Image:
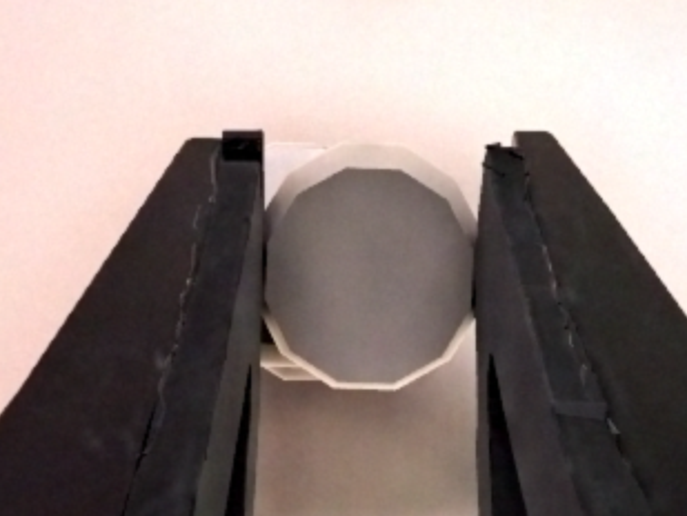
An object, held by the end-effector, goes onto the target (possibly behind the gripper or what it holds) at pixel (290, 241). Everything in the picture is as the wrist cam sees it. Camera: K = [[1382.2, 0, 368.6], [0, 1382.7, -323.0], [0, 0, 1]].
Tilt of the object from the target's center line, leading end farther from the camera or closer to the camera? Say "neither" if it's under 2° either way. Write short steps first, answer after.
Leading end at (368, 254)
10 mm back along its center line: (370, 302)
If it were straight, that would be at (366, 205)
The difference has a component of 88.4 px closer to the camera
At about 16.09 px/mm, that's 88.4 / 16.09 = 5.5 mm
Its back end leans asin(5.5 / 10) = 33° that way, so its leading end points farther from the camera
So: farther
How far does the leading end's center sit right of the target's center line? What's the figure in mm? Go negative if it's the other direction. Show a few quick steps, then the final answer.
Leading end at (368, 254), target at (290, 241)
Gap along the axis ≈ 5.4 mm
Pushed straight on, it lands at (369, 277)
Its miss has a component of 74.1 px right
Scale that way ≈ 13.5 px/mm
Offset = 74.1 / 13.5 = 5.5 mm
So: 5.5
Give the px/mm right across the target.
13.4
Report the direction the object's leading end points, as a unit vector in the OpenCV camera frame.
[-0.01, 0.11, 0.99]
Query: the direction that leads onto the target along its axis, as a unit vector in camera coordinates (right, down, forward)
[0.01, 0.64, 0.77]
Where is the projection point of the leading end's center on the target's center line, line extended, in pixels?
(286, 217)
